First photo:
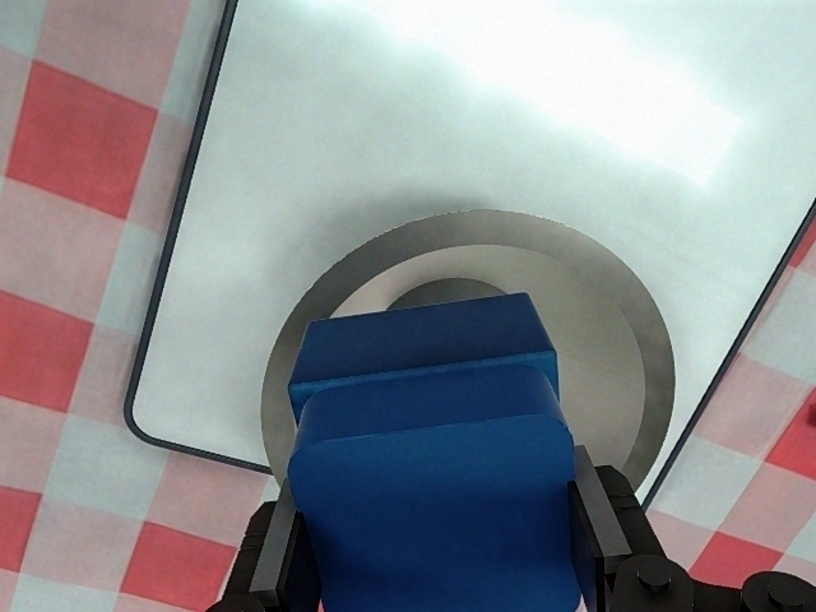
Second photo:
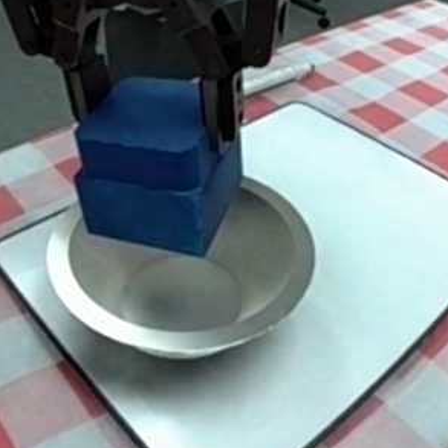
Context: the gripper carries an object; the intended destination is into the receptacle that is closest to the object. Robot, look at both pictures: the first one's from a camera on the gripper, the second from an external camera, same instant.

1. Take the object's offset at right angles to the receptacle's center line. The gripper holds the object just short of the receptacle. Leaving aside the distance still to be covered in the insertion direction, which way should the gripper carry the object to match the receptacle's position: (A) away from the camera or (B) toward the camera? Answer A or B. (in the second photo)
B
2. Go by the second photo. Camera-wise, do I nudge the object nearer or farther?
nearer
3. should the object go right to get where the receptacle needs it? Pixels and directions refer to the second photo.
yes
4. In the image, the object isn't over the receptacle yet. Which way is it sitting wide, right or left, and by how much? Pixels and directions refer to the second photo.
Left, 6.9 mm
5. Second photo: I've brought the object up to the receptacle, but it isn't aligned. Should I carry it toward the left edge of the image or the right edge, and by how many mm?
The right edge, 6.9 mm
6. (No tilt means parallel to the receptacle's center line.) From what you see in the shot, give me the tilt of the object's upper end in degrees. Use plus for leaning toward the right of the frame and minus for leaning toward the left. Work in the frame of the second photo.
-6°
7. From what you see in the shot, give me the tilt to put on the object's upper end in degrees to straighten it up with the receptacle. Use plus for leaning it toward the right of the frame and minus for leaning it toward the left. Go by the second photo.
6°
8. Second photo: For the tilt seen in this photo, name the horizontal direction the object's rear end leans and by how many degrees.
Left, 6°
